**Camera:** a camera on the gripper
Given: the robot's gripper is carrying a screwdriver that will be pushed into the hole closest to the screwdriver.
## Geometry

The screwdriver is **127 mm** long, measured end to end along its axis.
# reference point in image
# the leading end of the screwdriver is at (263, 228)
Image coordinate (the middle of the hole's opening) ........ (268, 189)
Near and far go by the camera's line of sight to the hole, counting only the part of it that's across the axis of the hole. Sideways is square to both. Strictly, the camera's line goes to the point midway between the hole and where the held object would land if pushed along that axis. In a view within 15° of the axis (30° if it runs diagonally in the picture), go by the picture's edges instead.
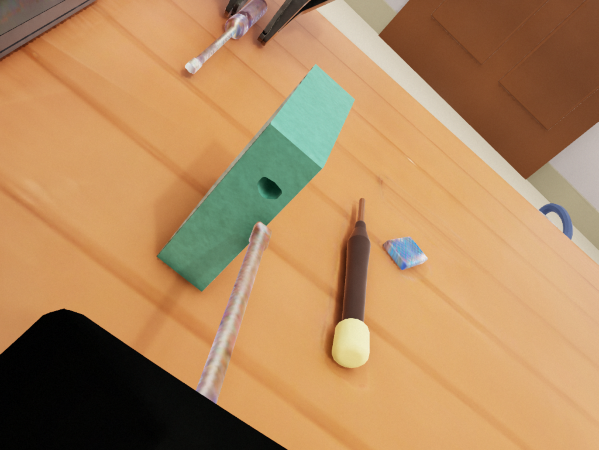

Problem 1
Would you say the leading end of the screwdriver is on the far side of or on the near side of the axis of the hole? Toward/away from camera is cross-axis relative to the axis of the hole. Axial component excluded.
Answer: far side
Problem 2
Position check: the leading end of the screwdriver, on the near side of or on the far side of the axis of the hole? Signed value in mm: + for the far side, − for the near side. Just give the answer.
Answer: 9.4
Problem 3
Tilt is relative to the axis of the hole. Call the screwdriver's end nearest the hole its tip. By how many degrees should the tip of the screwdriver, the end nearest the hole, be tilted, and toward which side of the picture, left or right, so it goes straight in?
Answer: 4° to the right
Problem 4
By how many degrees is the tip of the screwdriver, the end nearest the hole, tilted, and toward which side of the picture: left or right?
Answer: 4° to the left
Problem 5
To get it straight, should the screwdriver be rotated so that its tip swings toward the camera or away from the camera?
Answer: Toward the camera
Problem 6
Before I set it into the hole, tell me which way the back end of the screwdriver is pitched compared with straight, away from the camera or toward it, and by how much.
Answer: Toward the camera by 8°
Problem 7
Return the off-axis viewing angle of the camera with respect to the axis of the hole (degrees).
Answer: 31
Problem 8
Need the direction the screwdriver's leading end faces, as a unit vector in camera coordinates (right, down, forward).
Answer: [0.09, -0.42, 0.90]
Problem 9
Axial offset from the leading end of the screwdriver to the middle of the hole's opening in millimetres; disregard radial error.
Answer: 3.7 mm
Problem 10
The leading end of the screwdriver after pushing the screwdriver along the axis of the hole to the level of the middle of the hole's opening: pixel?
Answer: (266, 221)
